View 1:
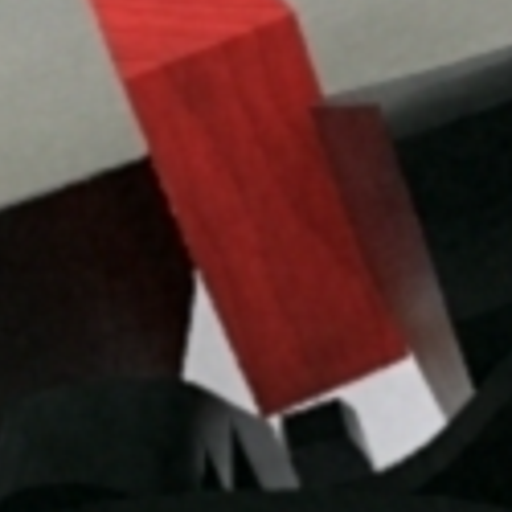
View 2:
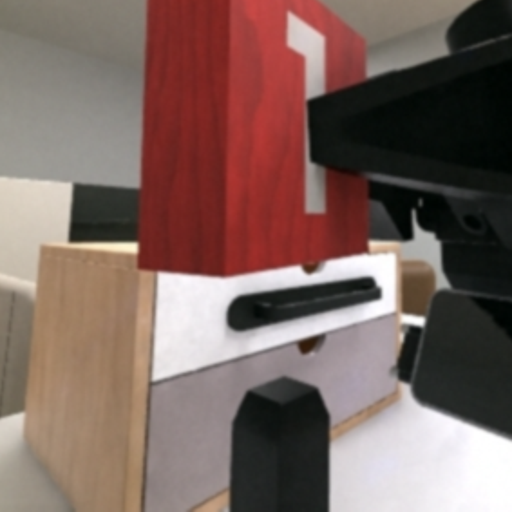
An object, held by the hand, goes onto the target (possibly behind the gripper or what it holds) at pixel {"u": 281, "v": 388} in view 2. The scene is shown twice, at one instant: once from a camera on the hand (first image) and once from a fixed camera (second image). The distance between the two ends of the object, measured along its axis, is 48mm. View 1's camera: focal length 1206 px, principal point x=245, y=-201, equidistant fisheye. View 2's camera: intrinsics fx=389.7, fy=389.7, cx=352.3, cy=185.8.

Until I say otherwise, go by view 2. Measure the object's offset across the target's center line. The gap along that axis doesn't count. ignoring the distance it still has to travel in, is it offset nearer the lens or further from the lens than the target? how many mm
further from the lens, 2.0 mm
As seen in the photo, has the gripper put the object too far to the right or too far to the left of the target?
It has put it too far to the left.
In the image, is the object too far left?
Yes
